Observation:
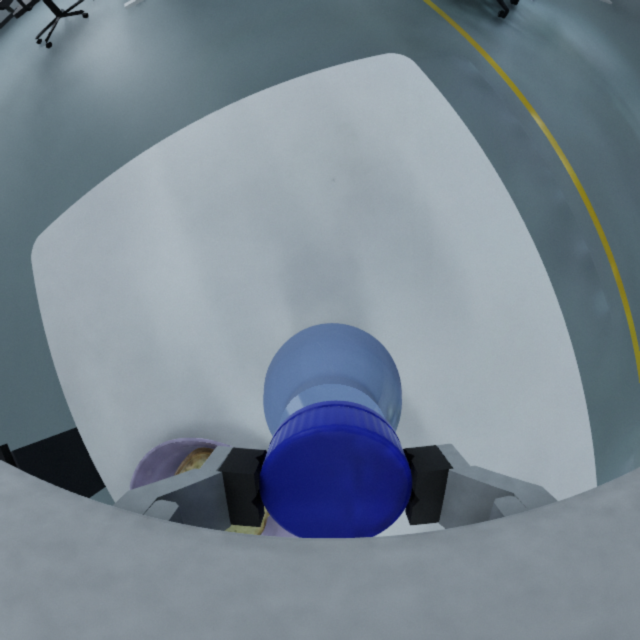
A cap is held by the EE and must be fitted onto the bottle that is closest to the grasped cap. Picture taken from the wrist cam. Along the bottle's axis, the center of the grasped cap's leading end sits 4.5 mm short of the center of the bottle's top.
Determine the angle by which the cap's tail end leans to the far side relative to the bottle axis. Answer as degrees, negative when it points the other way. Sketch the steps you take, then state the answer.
If it were straight, the cap would be seen about 24° from end-on
It's seen about 29° from end-on
Its tail end leans 29 - 24 = 5° to the far side, so its leading end points to the near side
=> 5
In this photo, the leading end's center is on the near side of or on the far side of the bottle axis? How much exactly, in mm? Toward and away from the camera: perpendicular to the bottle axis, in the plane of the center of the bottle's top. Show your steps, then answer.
Leading end at x=335, y=461, bottle at x=334, y=436
Gap along the axis ≈ 4.5 mm
Pushed straight on, it lands at x=334, y=455
Its miss has a component of 19.3 px to the far side
Scale that way ≈ 2.89 px/mm
Offset = 19.3 / 2.89 = 6.7 mm
=> far side, 6.7 mm
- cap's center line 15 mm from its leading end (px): x=335, y=488
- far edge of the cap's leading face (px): x=336, y=512
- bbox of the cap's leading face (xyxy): [269, 400, 401, 511]
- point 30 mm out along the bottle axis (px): x=335, y=479
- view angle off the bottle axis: 19°
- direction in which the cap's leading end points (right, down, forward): [0.04, -0.06, 1.00]
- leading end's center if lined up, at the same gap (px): x=334, y=441
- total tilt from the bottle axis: 5°
